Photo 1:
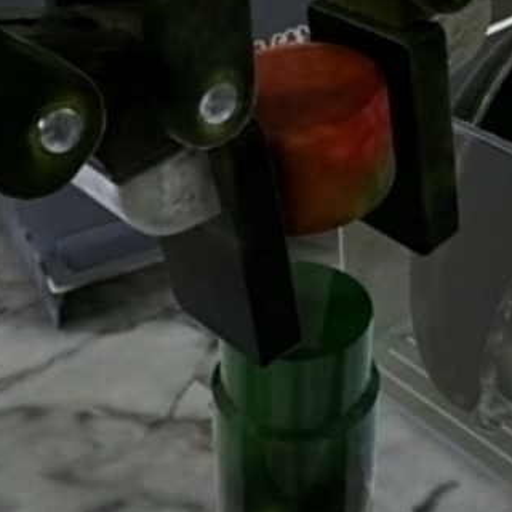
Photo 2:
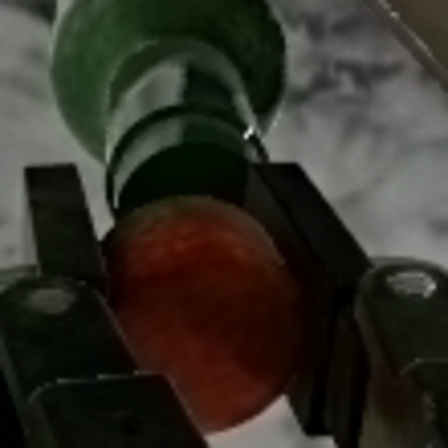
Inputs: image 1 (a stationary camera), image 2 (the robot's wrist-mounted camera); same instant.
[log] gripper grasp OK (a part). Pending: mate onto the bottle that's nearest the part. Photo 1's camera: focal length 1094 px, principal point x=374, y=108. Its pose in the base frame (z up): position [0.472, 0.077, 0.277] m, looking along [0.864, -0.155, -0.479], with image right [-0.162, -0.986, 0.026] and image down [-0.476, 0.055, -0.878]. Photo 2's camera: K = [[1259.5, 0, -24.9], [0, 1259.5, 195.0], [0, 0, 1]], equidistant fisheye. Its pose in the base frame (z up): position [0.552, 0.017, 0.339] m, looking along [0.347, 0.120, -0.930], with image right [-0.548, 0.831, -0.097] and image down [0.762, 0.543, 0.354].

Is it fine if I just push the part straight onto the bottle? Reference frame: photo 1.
Not yet. Tilt the part's tail end 8° to the right and 4° further from the camera, pivoting on its leading end. Move the part 1.3 mm to the left and 3.1 mm nearer to the camera. Then guide it straight on.
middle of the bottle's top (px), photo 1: x=295, y=308
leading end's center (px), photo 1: x=304, y=179
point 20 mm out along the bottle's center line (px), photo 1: x=294, y=193
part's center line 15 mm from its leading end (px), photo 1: x=288, y=88
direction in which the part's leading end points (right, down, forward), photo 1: [0.10, 0.84, 0.54]
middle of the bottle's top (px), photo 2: x=195, y=218
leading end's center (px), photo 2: x=181, y=288
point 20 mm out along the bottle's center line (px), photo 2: x=205, y=277
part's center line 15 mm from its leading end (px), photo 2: x=205, y=347
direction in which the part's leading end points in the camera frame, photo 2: [-0.05, -0.39, 0.92]
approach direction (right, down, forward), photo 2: [0.10, -0.35, 0.93]
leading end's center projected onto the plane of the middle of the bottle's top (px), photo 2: x=173, y=227
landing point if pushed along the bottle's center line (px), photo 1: x=304, y=294
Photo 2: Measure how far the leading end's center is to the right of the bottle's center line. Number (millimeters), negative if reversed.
-3.2
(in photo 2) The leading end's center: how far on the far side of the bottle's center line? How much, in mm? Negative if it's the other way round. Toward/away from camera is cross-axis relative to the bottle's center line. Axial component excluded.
0.9
